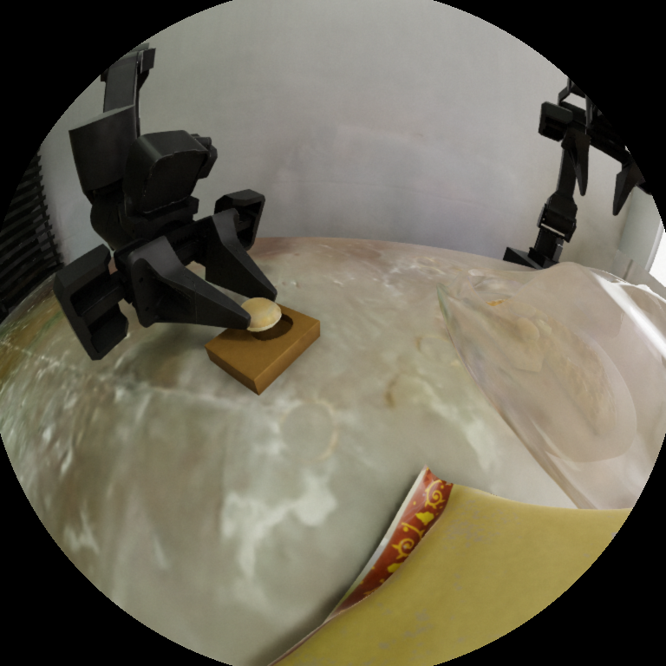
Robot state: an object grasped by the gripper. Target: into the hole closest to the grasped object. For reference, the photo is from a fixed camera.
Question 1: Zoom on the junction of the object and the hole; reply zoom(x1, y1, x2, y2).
zoom(210, 270, 330, 390)
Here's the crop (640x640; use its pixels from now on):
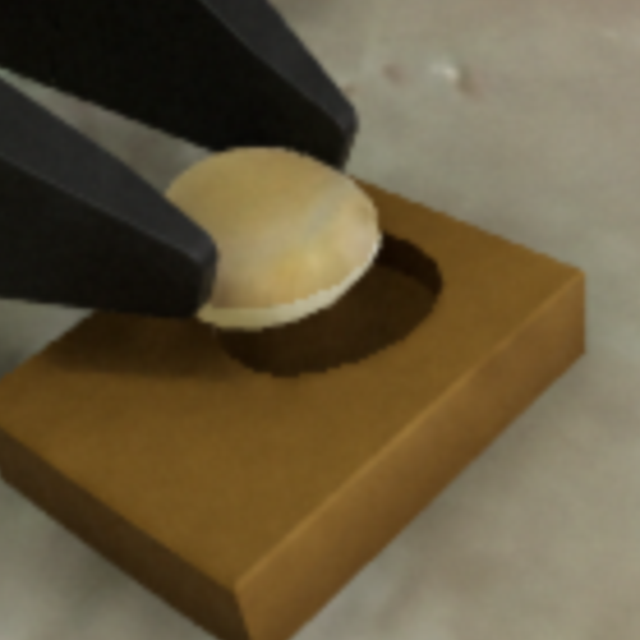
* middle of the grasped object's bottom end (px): (263, 261)
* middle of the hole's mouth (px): (318, 292)
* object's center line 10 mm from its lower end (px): (261, 196)
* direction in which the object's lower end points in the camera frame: [-0.17, 0.72, 0.67]
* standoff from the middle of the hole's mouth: 6 mm
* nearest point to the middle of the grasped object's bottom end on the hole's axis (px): (311, 250)
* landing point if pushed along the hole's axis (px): (271, 303)

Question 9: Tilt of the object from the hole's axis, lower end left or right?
left

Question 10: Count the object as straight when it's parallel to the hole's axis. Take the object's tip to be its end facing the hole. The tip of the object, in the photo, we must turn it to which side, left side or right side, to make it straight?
right

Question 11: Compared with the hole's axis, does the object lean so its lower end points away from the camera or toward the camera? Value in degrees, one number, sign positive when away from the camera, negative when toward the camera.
4.9

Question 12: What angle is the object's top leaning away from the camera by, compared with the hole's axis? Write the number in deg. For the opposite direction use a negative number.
-4.9

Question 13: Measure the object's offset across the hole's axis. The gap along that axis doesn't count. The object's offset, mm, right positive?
-6 mm
